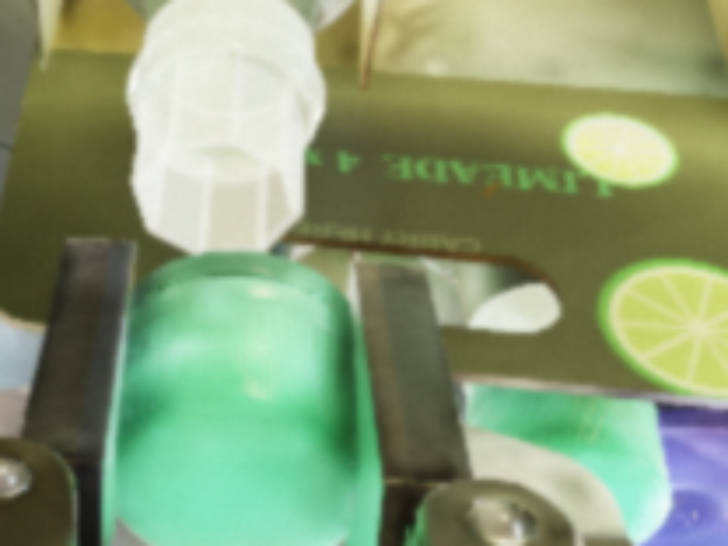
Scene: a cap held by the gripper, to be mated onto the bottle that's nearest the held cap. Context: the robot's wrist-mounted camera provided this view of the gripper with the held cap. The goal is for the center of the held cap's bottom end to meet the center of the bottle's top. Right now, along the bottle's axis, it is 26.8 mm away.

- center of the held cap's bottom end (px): [238, 335]
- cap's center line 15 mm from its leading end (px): [233, 448]
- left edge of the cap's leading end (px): [119, 325]
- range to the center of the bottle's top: 17.9 cm
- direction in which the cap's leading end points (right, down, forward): [0.15, -0.62, 0.77]
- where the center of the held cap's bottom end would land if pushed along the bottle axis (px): [248, 167]
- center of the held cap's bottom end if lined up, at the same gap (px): [204, 367]

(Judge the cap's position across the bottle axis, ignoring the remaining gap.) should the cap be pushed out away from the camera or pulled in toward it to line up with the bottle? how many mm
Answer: pushed out away from the camera, 5.6 mm

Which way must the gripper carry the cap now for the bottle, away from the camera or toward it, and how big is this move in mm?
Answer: Away from the camera, 5.6 mm.

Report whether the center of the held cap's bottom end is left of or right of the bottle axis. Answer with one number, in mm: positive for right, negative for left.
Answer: 3.4

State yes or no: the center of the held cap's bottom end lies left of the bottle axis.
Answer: no
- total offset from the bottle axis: 6.6 mm
